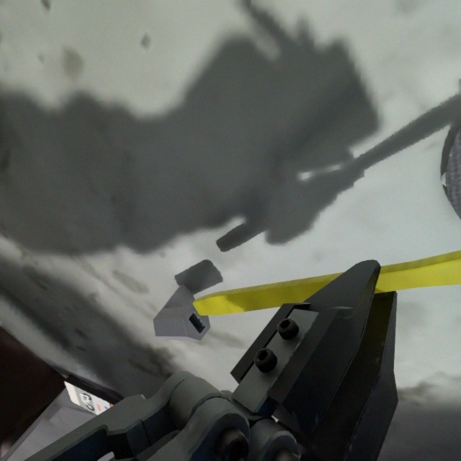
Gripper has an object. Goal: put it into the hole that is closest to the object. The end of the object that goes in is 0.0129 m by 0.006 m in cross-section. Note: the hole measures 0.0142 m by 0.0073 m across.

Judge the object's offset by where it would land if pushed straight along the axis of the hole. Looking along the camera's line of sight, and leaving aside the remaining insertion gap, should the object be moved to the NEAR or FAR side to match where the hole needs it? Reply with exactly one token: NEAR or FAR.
FAR
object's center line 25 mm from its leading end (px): (224, 302)
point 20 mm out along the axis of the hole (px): (215, 321)
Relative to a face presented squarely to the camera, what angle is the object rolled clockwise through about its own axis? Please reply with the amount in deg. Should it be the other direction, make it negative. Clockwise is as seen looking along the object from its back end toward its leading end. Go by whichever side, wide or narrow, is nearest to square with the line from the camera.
-29
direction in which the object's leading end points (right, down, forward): [-0.67, 0.28, 0.69]
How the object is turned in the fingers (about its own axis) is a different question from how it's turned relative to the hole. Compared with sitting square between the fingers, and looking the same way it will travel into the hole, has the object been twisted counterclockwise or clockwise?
clockwise
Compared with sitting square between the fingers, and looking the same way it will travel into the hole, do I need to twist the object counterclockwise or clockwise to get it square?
counterclockwise
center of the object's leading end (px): (198, 306)
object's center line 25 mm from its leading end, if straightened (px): (224, 303)
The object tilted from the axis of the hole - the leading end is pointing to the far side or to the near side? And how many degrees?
1° to the far side
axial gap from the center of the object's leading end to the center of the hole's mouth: 16.7 mm
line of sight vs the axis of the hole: 36°
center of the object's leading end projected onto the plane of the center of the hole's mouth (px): (183, 308)
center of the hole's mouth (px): (197, 322)
